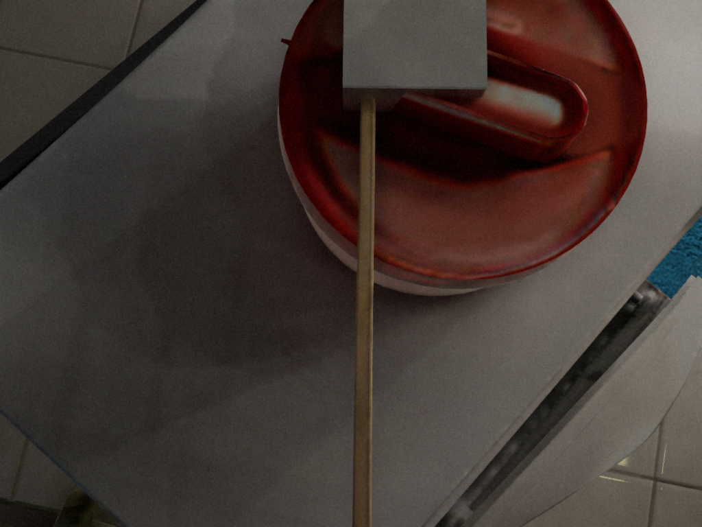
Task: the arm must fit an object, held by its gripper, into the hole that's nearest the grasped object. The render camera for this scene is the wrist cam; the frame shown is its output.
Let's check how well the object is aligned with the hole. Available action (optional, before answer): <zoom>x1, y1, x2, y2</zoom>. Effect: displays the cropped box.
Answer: <zoom>310, 70, 440, 200</zoom>
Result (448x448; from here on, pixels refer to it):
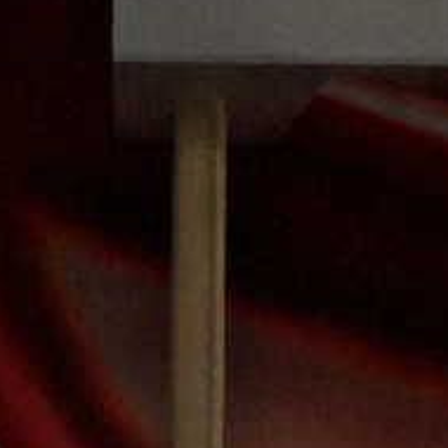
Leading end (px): x=199, y=108
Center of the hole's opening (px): x=195, y=123
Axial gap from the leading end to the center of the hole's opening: 0.12 cm
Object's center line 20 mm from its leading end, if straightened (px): x=197, y=324
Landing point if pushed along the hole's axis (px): x=199, y=95
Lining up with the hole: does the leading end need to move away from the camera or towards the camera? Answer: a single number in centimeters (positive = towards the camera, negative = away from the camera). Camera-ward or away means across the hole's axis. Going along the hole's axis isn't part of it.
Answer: -0.63
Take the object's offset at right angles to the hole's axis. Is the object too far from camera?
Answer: No
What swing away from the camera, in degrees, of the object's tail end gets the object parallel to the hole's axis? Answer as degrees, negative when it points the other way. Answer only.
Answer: 8
